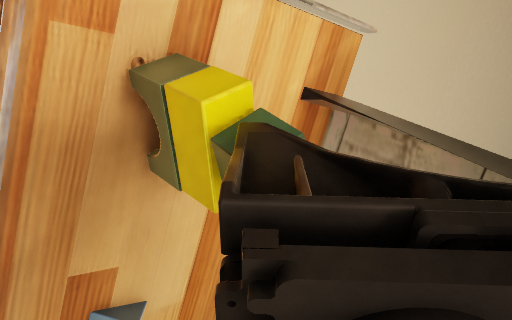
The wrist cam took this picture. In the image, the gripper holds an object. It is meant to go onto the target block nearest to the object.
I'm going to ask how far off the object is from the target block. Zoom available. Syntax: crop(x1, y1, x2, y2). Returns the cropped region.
crop(100, 0, 370, 270)
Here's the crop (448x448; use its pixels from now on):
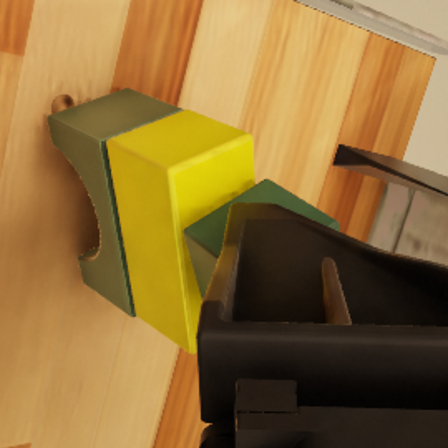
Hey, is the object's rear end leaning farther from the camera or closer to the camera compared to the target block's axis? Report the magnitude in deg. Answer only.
closer, 0.8 deg
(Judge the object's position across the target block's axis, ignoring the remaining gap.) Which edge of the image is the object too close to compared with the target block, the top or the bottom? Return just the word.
top
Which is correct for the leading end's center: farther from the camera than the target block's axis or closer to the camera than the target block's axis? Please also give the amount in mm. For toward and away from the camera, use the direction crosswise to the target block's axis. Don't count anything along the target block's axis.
0 mm
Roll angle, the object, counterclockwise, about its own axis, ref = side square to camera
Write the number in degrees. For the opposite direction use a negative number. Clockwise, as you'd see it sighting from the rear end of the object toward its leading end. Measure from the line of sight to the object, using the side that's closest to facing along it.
-30.3
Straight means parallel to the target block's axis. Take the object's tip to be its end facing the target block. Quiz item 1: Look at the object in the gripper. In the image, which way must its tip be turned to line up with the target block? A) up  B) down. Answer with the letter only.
B
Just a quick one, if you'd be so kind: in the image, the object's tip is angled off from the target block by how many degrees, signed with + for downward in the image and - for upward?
-5.9°
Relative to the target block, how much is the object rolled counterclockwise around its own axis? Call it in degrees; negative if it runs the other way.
10.2
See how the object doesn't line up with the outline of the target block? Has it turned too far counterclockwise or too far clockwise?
counterclockwise
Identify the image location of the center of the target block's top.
[222, 250]
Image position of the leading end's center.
[233, 242]
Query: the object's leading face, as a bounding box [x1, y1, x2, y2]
[180, 175, 280, 306]
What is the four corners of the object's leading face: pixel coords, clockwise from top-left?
[180, 228], [266, 175], [280, 254], [202, 306]
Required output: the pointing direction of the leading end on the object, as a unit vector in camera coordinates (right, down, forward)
[-0.63, -0.46, 0.63]
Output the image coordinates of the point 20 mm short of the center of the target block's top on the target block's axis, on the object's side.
[272, 277]
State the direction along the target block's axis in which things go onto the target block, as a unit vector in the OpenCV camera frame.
[-0.69, -0.38, 0.62]
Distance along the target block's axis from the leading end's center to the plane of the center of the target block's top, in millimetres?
2 mm
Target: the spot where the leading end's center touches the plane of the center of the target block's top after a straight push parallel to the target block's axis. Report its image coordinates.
[228, 239]
